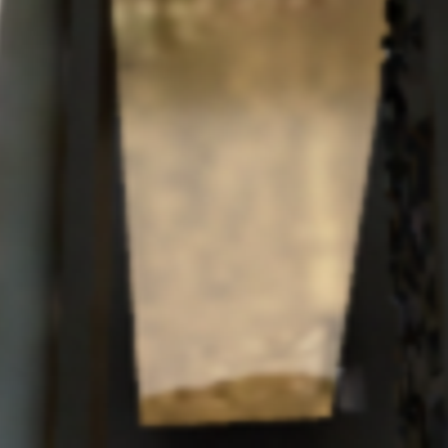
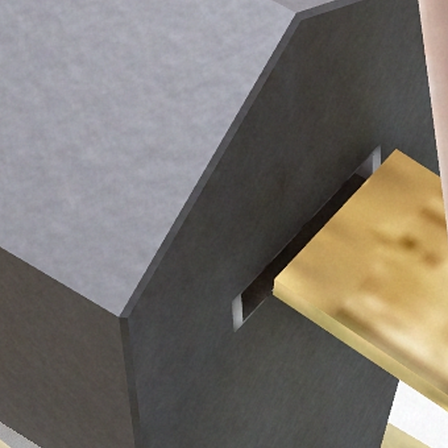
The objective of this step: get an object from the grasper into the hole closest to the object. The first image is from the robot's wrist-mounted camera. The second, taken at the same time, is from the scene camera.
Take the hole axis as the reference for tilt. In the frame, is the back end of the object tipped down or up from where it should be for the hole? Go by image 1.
up

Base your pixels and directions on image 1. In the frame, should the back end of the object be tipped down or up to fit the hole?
down

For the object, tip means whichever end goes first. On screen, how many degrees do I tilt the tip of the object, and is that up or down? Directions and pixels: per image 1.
7.3°, up

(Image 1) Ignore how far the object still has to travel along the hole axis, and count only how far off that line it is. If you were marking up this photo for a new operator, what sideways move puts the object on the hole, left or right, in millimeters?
Right, 1.8 mm

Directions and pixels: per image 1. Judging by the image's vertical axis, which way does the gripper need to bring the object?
Up
